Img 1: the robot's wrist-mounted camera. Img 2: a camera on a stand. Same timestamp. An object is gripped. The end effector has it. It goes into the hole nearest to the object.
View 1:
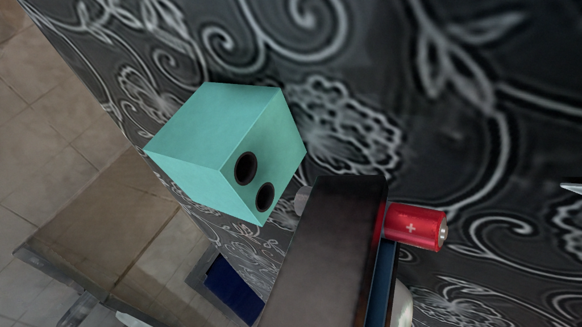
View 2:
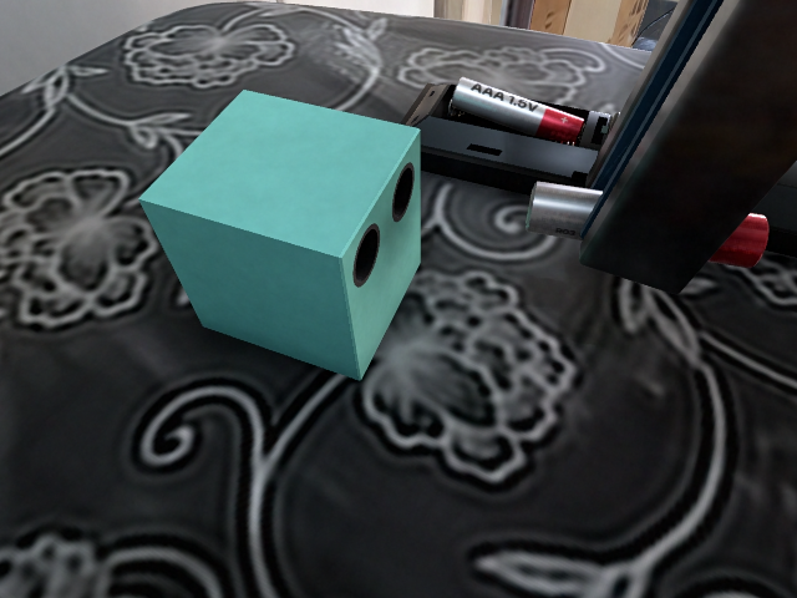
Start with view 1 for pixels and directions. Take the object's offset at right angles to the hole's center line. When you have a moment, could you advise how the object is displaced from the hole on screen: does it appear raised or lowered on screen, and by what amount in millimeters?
Lowered, 6 mm

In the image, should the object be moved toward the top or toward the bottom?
Top

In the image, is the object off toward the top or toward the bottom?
Bottom

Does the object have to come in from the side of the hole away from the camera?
No

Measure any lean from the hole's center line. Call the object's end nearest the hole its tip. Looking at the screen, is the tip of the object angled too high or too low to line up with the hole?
Too low

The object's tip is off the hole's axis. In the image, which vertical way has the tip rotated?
Down

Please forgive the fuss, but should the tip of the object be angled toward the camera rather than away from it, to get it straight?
Yes
